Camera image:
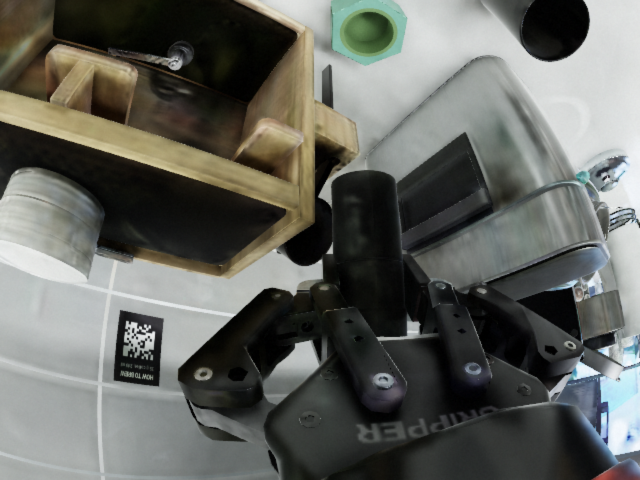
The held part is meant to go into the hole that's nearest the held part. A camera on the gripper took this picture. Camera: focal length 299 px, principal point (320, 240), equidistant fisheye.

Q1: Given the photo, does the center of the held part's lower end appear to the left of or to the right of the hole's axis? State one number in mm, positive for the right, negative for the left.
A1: -23.4
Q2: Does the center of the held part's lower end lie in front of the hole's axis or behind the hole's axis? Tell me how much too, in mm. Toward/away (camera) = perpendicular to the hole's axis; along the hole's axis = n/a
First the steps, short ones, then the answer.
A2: Leading end at (363, 183), hole at (368, 33)
Gap along the axis ≈ 135.3 mm
Pushed straight in, it lands at (346, 59)
Its miss has a component of 21.8 px away from the viewer
Scale that way ≈ 0.98 px/mm
Offset = 21.8 / 0.98 = 22.2 mm
Answer: Behind, 22.2 mm
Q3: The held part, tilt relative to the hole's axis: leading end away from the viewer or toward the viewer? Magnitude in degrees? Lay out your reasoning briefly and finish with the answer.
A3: Leading end at (363, 183)
50 mm back along its center line: (368, 270)
If it were straight, that would be at (371, 266)
The difference has a component of 6.0 px away from the viewer
At about 0.63 px/mm, that's 6.0 / 0.63 = 9.5 mm
Its back end leans asin(9.5 / 50) = 11° that way, so its leading end points toward the viewer
Answer: Toward, 11°
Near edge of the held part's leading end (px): (358, 170)
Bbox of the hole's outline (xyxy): [343, 11, 393, 53]
